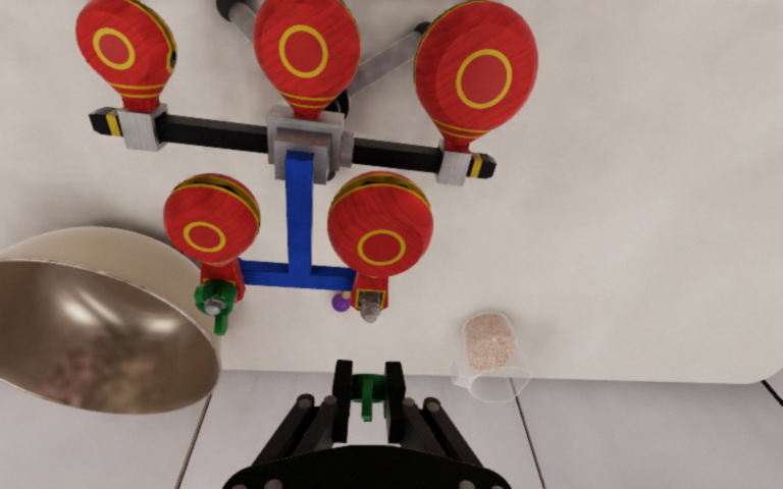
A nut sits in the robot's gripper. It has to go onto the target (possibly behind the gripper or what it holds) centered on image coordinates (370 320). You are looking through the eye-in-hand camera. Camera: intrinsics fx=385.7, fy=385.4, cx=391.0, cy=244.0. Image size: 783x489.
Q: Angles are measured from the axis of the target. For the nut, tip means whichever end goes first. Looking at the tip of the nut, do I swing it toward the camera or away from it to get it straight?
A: Away

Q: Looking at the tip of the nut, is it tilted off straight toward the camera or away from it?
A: Toward

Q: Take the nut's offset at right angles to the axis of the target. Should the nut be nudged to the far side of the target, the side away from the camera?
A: No
